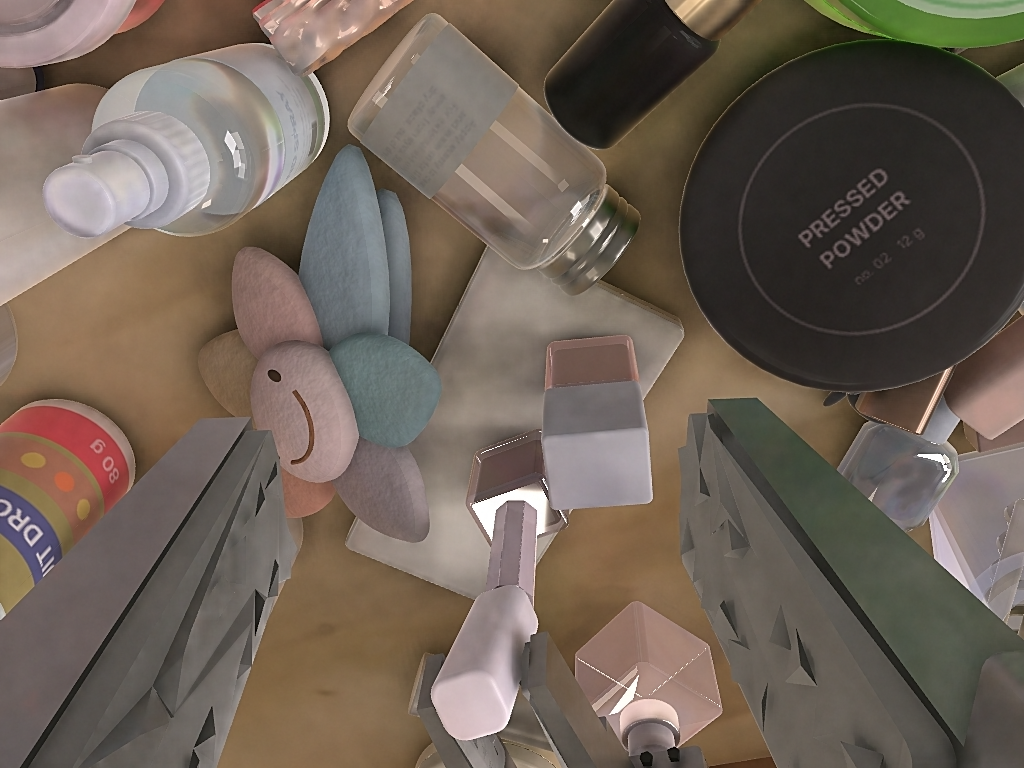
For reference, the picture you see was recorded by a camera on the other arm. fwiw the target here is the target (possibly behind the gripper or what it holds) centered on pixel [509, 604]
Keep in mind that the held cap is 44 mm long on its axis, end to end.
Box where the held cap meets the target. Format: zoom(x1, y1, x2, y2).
zoom(350, 508, 610, 768)
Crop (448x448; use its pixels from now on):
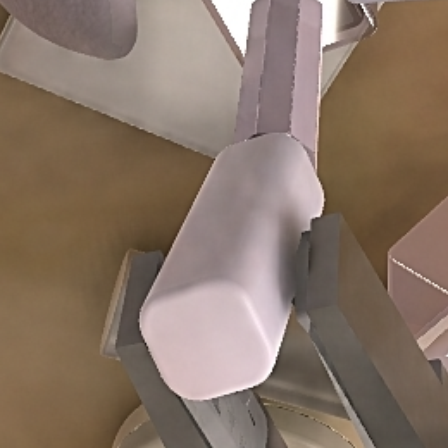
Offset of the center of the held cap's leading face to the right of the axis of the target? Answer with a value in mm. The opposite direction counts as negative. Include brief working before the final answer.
Leading end at (268, 183), target at (274, 165)
Gap along the axis ≈ 4.1 mm
Pushed straight on, it lands at (270, 165)
Its miss has a component of 3.7 px to the left
Scale that way ≈ 6.19 px/mm
Offset = 3.7 / 6.19 = 0.6 mm
Answer: -0.6
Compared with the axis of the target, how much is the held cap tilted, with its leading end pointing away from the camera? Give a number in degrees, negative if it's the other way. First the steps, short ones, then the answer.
If it were straight, the held cap would be seen about 44° from end-on
It's seen about 29° from end-on
Its back end leans 44 - 29 = 15° nearer to the camera, so its leading end points further from the camera
Answer: 15
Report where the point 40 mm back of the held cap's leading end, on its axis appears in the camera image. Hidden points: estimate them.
(211, 327)
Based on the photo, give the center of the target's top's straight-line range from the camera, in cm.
23.2 cm
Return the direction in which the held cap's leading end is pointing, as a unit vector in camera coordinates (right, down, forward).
[0.18, -0.20, 0.96]
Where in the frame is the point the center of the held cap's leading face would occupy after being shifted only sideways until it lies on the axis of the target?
(272, 183)
